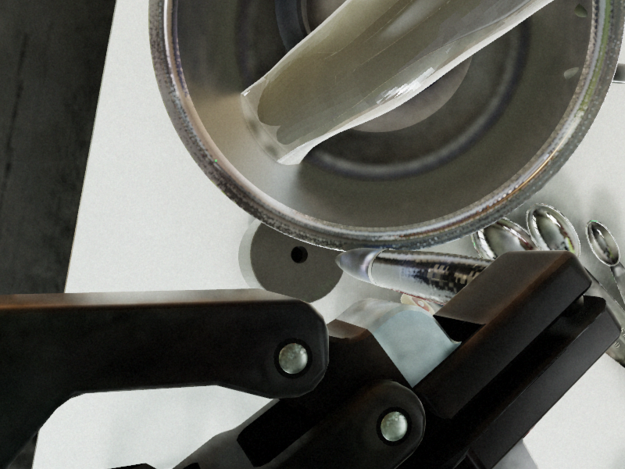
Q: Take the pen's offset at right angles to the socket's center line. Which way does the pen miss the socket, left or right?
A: left
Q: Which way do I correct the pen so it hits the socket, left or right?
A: right
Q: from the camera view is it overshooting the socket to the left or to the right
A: to the left
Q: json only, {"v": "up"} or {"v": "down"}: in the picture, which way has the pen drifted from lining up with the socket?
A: {"v": "down"}
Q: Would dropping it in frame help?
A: No
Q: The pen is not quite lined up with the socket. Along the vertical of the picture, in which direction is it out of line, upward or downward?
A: Downward
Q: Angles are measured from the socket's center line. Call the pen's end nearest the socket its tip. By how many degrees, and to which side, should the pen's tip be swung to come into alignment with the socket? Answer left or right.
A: 2 degrees, left
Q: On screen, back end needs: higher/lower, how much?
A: Higher, 4°
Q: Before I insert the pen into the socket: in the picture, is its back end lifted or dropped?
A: Dropped
